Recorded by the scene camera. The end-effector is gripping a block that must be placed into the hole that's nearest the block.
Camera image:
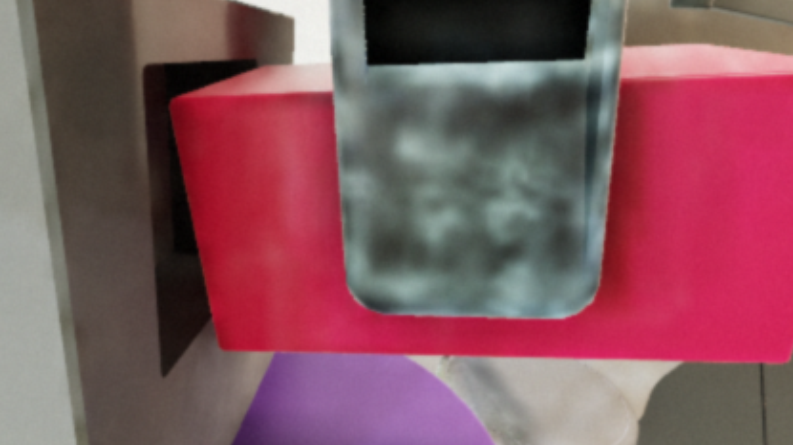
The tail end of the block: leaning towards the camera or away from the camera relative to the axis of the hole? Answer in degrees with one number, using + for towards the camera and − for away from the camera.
+3.6
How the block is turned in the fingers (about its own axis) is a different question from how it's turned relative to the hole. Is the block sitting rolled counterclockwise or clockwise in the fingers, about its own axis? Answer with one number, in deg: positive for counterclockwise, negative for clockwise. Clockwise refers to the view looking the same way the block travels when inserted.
+6.3
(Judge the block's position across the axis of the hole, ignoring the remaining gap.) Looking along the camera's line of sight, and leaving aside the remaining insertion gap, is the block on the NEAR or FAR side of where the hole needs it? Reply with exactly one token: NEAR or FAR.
FAR
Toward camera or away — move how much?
1.9 mm toward the camera.
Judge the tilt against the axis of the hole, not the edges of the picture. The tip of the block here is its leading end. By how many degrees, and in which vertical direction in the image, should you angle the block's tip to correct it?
6.6° up
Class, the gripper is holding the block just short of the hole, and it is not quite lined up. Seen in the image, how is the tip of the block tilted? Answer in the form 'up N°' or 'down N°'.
down 6.6°
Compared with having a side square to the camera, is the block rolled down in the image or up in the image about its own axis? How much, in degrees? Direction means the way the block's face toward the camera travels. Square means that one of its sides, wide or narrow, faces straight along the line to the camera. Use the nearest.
19.3° down
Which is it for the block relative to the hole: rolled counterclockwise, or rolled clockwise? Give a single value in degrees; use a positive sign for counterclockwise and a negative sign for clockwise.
+4.4
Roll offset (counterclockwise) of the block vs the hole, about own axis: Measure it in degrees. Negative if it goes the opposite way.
+4.4
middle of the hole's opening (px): (217, 194)
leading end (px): (241, 192)
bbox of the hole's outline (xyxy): [141, 58, 257, 381]
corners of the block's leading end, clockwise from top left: (163, 98), (261, 65), (284, 243), (217, 354)
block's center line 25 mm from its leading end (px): (438, 189)
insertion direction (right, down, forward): [-0.99, -0.11, 0.06]
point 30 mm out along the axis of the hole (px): (457, 219)
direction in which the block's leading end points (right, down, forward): [-0.99, 0.01, 0.13]
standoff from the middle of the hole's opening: 2.5 mm
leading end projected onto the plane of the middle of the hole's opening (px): (223, 190)
